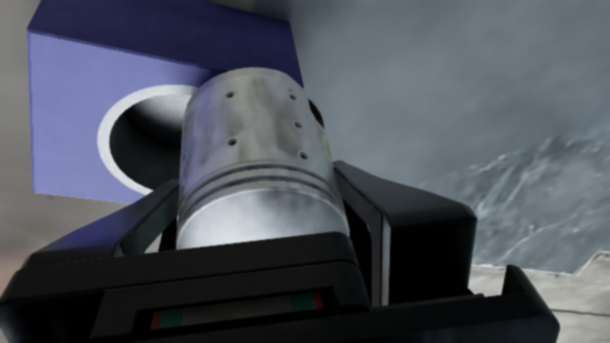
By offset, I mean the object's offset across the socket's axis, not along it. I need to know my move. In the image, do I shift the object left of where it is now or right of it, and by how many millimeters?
Left of it, 28.8 mm

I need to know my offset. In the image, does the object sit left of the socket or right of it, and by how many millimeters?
Right of it, 28.8 mm

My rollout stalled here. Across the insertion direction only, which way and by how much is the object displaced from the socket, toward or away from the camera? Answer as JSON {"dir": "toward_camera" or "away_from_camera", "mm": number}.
{"dir": "toward_camera", "mm": 14.9}

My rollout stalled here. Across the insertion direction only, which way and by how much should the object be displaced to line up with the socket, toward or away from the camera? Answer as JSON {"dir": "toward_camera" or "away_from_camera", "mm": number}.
{"dir": "away_from_camera", "mm": 14.9}

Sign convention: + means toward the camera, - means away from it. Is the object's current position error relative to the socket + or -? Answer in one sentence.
The error is +.
